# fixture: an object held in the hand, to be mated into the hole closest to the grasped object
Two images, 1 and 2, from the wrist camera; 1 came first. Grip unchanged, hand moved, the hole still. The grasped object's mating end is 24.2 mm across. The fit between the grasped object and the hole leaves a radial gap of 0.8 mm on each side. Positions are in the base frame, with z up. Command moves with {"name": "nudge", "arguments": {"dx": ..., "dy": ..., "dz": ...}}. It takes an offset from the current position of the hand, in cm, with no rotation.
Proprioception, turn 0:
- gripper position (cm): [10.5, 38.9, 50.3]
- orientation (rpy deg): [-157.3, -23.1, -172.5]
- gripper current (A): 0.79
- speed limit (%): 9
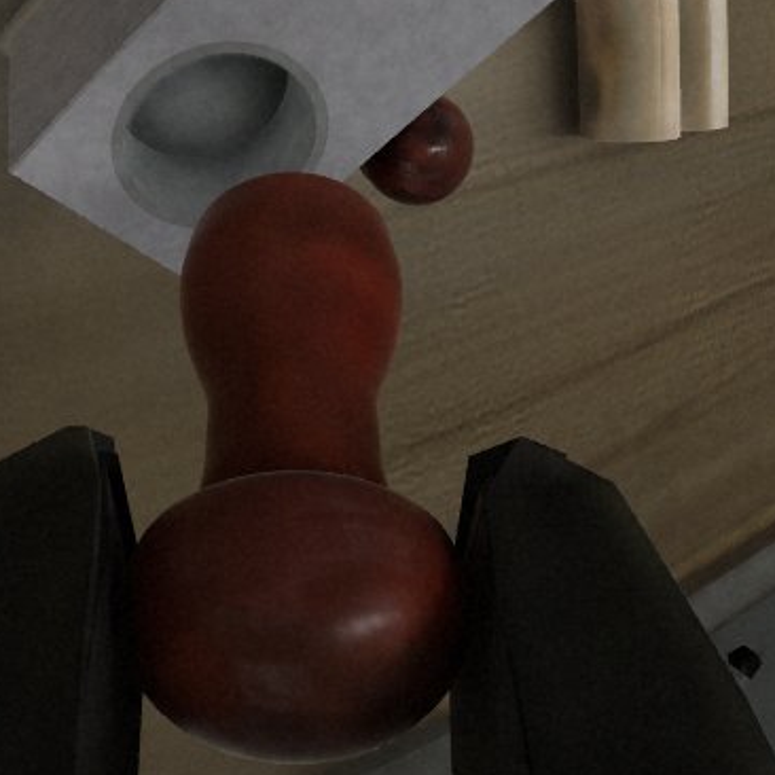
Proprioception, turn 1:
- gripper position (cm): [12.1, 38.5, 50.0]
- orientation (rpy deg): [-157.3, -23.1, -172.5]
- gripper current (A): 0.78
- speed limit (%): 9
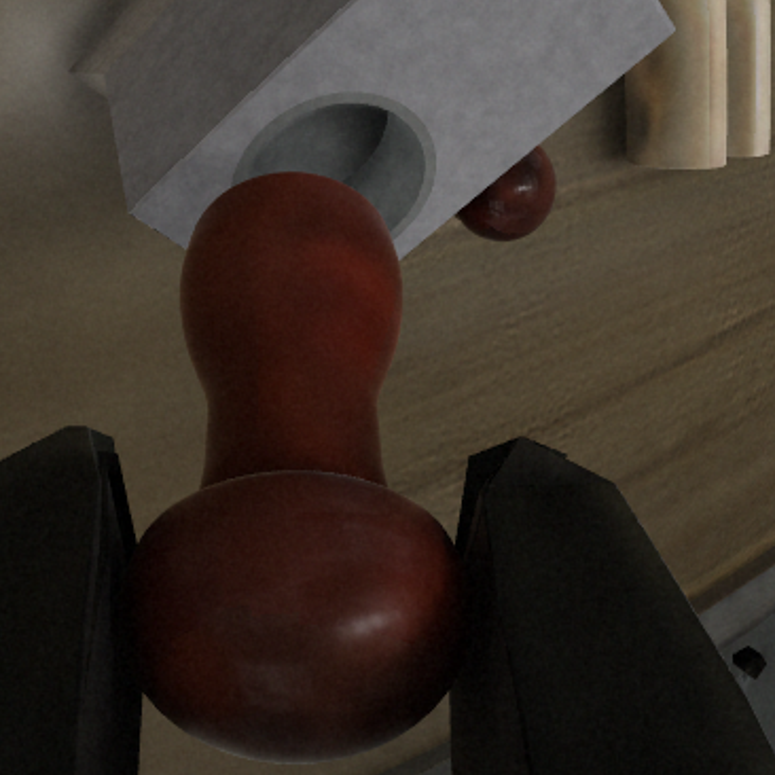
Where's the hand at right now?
[12.1, 38.5, 50.0]
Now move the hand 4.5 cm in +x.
{"name": "nudge", "arguments": {"dx": 4.5, "dy": 0.0, "dz": 0.0}}
